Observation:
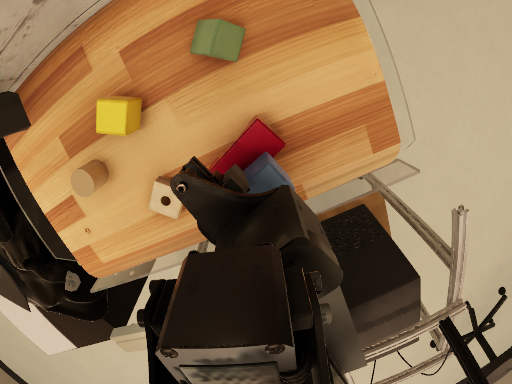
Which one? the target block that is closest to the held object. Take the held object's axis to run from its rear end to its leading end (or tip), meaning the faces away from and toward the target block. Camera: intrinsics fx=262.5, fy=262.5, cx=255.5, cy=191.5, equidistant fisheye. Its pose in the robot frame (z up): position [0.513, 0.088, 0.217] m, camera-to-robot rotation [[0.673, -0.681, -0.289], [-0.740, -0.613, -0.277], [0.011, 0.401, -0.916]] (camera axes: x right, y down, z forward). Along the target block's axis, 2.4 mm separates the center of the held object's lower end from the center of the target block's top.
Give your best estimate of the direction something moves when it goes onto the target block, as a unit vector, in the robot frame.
[0.00, 0.00, -1.00]
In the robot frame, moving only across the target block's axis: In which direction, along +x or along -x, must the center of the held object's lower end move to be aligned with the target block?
+x
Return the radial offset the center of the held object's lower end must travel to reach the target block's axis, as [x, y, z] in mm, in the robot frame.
[13.9, 16.6, 0.0]
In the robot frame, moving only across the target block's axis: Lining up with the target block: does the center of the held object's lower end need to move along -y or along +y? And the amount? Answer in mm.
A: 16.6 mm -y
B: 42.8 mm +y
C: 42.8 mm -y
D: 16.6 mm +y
D
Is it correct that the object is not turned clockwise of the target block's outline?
No
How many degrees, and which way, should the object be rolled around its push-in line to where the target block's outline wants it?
5.8° counterclockwise.
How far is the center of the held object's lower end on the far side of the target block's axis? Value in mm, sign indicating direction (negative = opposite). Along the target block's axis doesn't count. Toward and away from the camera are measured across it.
+21.2
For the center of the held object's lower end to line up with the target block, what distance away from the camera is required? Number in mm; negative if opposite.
-21.2
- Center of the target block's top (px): (244, 160)
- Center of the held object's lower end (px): (248, 188)
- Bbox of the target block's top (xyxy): [204, 117, 286, 200]
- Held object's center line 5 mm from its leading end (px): (248, 191)
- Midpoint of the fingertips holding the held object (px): (248, 194)
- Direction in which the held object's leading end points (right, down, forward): [-0.04, -0.40, 0.92]
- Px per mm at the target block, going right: 1.3
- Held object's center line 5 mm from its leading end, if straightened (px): (248, 191)
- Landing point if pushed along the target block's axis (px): (248, 187)
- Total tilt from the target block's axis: 1.6°
